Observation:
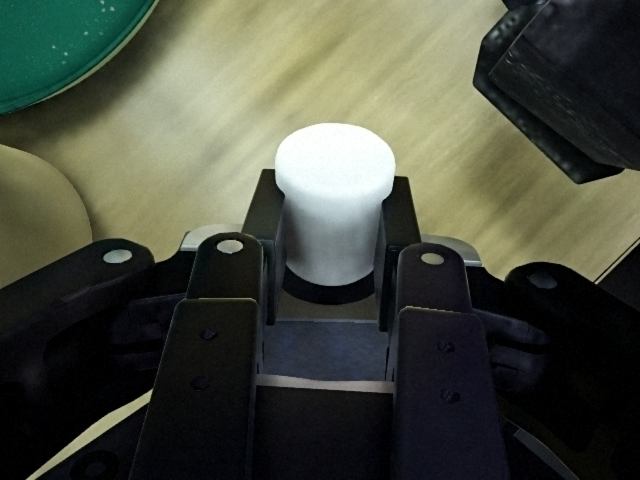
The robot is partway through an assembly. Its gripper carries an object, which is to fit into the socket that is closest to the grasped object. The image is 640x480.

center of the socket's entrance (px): [328, 274]
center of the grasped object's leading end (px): [330, 252]
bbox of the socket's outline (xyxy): [275, 248, 381, 305]
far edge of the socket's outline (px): [329, 248]
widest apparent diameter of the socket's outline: 106 px
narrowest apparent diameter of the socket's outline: 56 px
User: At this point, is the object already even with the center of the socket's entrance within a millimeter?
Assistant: no
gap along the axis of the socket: 0.010 m
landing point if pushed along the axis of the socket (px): [328, 283]
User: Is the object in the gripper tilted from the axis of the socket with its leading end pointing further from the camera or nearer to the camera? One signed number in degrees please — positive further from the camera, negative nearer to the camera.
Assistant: 16
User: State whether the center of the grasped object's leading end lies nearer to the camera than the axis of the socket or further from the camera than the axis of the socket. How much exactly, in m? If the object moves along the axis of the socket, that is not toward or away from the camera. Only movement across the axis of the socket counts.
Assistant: 0.005 m nearer
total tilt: 16°
